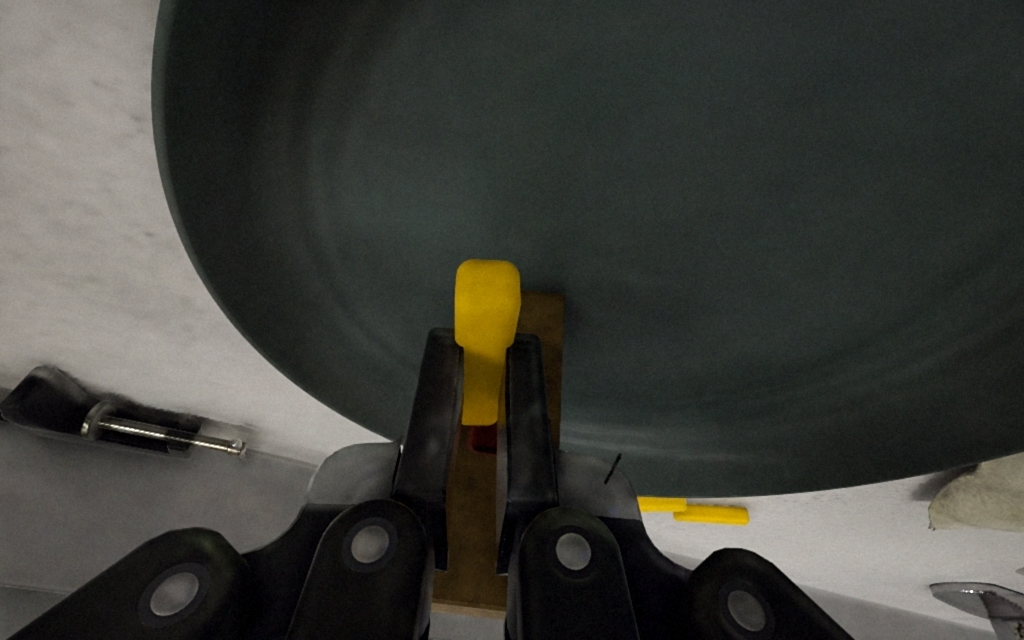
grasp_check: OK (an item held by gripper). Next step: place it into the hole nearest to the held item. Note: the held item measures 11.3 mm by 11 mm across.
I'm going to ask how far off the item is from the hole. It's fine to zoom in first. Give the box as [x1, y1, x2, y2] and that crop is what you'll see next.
[350, 310, 560, 520]
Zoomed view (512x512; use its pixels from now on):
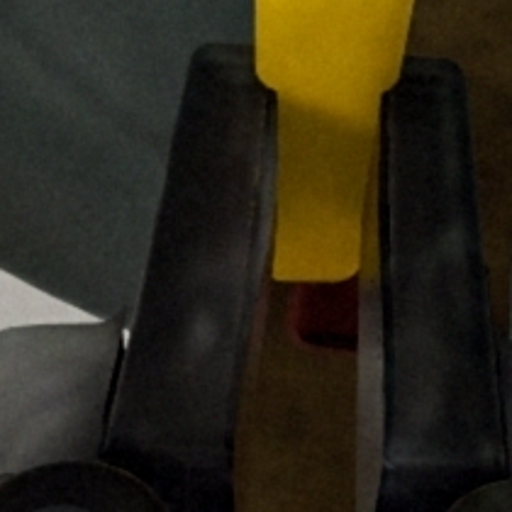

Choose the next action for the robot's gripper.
Turn the item 7° clockwise, as seen from its rear end. Move the item 0.005 m right and 0.002 m toward the camera. Then slide it straight in.

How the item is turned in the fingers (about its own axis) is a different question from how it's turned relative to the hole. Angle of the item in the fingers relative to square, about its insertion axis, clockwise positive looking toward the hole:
-3°

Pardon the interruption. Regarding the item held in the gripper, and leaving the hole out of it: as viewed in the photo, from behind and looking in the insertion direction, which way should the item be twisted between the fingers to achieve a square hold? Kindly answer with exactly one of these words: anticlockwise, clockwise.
clockwise

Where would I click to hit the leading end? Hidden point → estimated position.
[309, 239]

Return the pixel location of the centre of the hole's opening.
[347, 297]

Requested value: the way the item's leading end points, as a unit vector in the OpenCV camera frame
[-0.10, 0.56, 0.82]

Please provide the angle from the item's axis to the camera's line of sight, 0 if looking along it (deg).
23°

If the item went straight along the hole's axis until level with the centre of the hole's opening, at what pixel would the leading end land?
[306, 279]

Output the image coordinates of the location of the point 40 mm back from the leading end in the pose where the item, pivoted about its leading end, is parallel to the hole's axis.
[326, 19]
